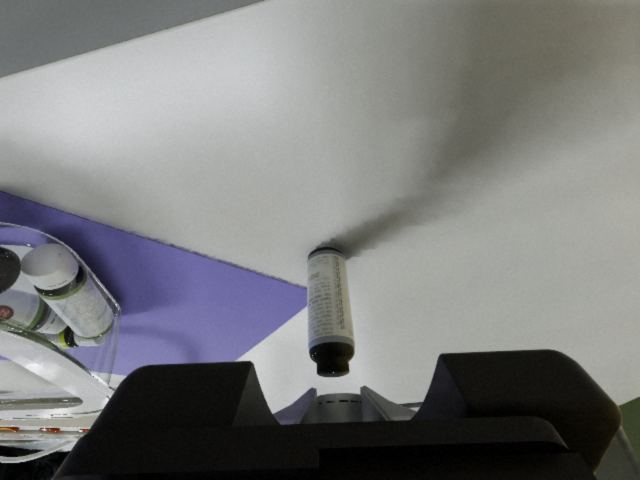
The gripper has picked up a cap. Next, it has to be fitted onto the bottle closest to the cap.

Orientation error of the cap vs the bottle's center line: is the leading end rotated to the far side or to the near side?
near side
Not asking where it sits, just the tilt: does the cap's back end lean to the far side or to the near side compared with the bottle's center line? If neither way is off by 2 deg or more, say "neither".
far side
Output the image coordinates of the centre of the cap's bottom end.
[339, 396]
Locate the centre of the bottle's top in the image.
[333, 372]
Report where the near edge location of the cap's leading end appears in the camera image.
[338, 392]
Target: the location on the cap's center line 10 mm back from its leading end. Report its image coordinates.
[340, 420]
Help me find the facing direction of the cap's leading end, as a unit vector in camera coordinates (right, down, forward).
[-0.02, -0.84, 0.54]
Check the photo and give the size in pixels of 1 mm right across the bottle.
2.0
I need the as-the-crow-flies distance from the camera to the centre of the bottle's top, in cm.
17.1 cm
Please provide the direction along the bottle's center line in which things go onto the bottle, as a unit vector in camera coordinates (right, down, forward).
[-0.04, -0.77, 0.63]
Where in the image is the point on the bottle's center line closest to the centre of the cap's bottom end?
[334, 396]
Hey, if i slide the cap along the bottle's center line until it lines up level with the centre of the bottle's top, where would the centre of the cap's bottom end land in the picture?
[337, 372]
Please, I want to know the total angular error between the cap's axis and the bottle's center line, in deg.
6
